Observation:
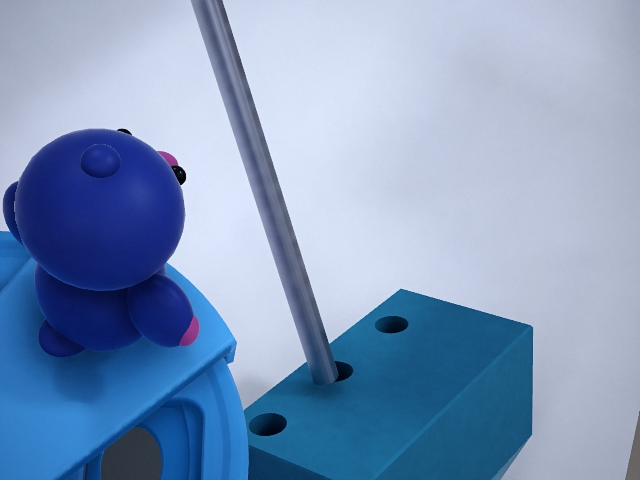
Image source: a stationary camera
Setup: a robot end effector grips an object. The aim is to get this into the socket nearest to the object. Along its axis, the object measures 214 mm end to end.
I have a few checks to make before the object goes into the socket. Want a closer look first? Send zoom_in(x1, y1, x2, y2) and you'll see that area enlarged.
zoom_in(250, 270, 440, 460)
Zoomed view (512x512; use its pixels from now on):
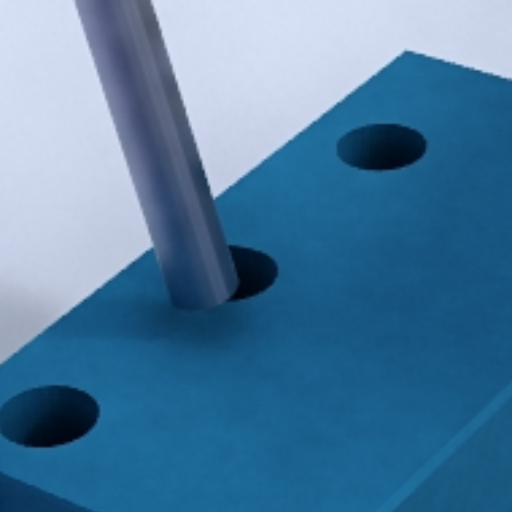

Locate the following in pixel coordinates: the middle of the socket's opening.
(225, 272)

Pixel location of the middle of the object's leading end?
(205, 292)

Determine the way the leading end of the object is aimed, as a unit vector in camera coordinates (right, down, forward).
[0.23, 0.88, 0.42]

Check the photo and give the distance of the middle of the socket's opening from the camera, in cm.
26.4 cm

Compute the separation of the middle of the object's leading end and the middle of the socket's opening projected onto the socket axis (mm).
3 mm

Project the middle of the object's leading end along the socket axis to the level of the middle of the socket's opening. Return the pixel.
(207, 323)

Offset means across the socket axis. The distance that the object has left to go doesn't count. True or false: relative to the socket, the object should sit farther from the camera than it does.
True

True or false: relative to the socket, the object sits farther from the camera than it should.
False

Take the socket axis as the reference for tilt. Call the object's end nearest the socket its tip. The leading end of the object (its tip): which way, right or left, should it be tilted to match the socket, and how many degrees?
Left, 9°

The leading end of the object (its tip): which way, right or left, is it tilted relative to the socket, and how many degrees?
Right, 9°

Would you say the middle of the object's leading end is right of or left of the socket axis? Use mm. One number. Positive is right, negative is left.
-2
